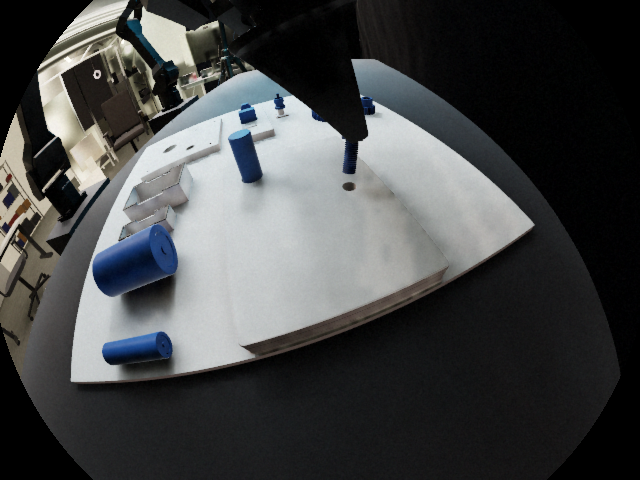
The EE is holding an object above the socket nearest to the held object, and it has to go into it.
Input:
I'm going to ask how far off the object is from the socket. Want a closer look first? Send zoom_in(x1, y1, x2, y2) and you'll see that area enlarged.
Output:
zoom_in(300, 130, 400, 230)
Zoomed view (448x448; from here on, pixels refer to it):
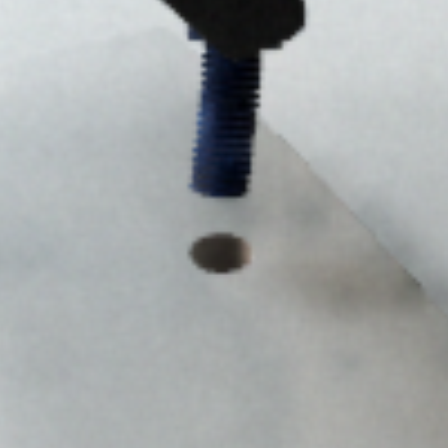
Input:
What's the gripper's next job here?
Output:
Swing the object's top 7° to the left and 19° nearer to the camera, pivoting on its leading end. Then slide it straight in.
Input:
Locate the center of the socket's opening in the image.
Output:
[221, 252]
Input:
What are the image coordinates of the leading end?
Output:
[218, 189]
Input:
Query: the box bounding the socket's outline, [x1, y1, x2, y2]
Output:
[190, 233, 253, 271]
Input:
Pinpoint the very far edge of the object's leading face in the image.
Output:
[217, 181]
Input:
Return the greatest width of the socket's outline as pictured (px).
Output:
63 px
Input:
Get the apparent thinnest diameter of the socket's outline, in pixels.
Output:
38 px
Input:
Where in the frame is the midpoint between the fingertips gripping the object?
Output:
[249, 38]
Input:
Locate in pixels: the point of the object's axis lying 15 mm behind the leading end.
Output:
[230, 82]
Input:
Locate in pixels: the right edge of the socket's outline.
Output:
[253, 252]
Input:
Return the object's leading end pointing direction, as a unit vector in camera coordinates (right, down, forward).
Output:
[-0.06, 0.83, 0.55]
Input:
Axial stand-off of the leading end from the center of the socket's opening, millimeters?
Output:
11.0 mm
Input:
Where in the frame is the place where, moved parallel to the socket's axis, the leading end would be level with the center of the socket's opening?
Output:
[219, 253]
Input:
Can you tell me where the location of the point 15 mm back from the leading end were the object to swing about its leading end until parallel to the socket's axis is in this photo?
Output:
[217, 94]
